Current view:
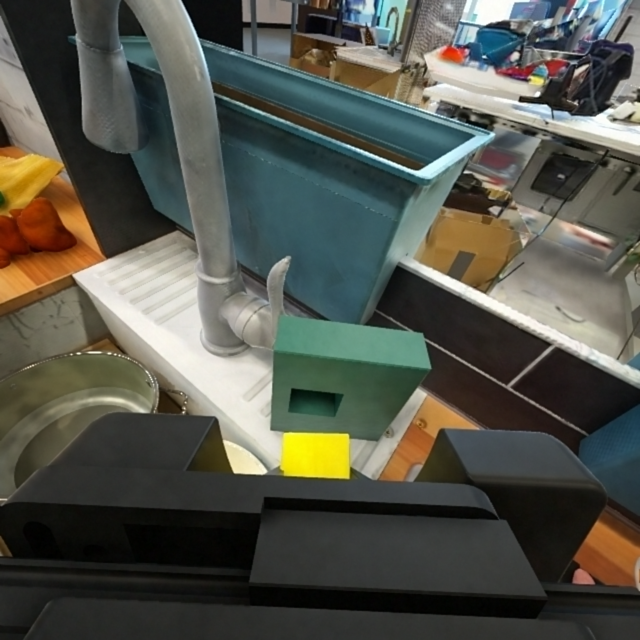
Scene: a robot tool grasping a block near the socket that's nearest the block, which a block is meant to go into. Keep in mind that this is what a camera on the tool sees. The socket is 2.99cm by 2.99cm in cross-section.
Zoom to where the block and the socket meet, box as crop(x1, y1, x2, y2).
crop(210, 310, 420, 520)
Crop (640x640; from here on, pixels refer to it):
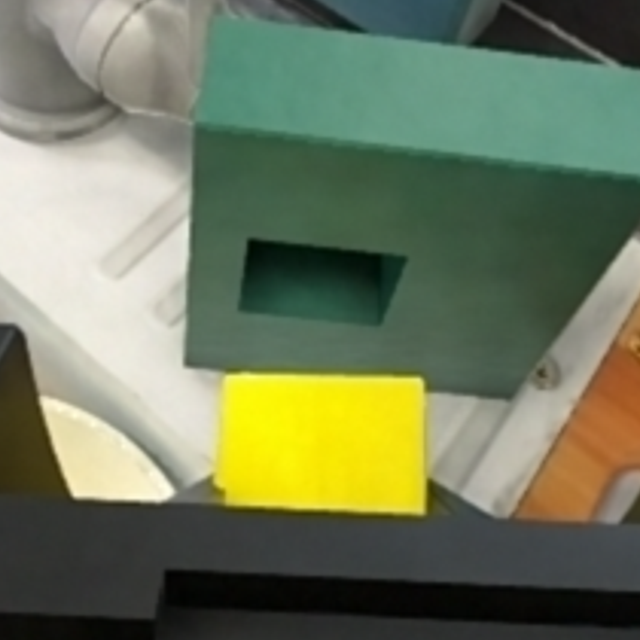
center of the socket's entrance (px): x=318, y=285
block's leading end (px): x=332, y=399
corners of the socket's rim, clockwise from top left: x=247, y=237, x=408, y=256, x=380, y=327, x=237, y=311
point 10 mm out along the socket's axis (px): x=315, y=334
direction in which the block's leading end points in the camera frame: [0.04, -0.82, 0.57]
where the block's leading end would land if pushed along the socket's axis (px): x=340, y=234
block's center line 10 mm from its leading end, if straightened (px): x=329, y=465
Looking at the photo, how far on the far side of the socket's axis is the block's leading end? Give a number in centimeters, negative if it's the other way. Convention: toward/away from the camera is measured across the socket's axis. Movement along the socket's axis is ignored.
-2.0
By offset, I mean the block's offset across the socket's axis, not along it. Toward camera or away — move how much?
20 mm away from the camera.
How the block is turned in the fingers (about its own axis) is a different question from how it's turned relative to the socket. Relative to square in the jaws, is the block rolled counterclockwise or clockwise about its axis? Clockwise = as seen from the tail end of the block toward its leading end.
counterclockwise
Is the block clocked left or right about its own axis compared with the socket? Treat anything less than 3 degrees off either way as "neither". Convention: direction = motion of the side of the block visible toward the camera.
left
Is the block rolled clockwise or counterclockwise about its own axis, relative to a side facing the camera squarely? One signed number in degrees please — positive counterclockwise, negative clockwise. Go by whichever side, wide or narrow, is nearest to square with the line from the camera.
6
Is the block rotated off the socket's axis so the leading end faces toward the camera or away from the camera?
toward
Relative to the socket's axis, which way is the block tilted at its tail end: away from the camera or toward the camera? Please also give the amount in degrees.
away, 9 degrees
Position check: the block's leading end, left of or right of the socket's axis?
right
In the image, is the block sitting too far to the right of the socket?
Yes
